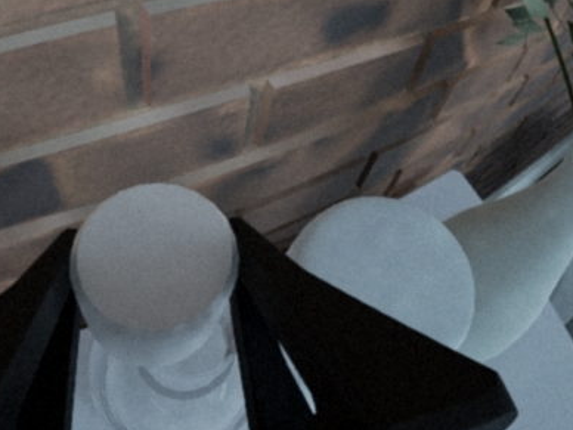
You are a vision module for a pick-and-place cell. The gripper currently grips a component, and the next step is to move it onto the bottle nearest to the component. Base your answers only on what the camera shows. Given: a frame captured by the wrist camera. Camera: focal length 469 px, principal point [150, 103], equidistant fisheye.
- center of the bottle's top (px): [189, 330]
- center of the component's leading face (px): [153, 297]
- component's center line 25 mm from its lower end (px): [154, 261]
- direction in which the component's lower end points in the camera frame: [0.00, 0.67, 0.74]
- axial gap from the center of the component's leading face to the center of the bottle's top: 29.1 mm
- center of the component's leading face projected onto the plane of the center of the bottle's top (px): [154, 326]
